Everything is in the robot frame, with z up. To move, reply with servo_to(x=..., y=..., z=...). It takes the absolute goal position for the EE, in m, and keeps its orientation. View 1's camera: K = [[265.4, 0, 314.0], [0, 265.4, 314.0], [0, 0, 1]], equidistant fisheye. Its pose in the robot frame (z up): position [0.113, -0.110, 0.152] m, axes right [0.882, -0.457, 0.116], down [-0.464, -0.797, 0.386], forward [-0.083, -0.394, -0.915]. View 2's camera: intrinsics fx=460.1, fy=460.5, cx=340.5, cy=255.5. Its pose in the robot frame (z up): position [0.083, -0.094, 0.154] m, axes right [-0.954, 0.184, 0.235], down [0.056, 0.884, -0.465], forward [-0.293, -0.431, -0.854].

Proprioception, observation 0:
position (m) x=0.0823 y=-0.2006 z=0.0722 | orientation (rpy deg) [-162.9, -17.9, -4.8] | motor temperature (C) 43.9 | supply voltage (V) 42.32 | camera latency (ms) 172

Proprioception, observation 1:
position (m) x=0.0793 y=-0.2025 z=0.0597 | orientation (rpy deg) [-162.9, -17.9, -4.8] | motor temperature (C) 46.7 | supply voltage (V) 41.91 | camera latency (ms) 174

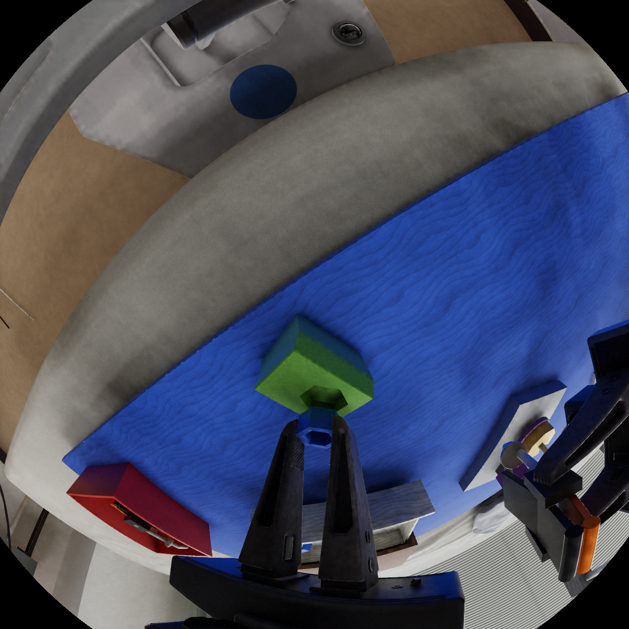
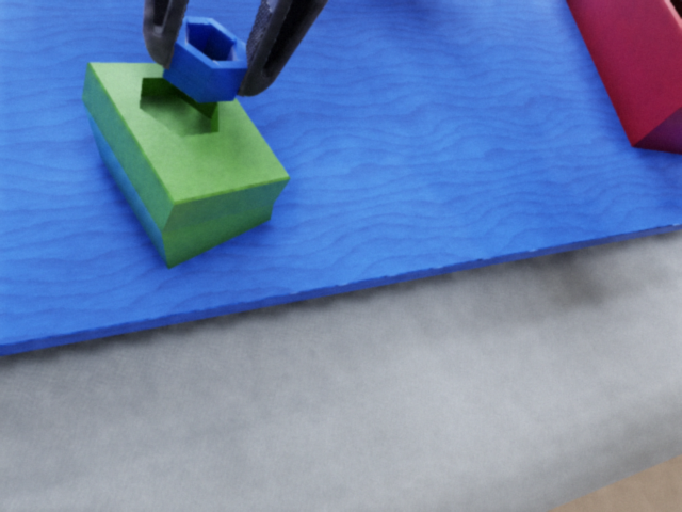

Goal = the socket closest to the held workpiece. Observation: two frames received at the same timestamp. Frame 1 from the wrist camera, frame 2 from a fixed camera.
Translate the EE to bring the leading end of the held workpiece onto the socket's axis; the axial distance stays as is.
servo_to(x=0.0825, y=-0.1970, z=0.0611)
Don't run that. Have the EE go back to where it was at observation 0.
servo_to(x=0.0823, y=-0.2006, z=0.0722)
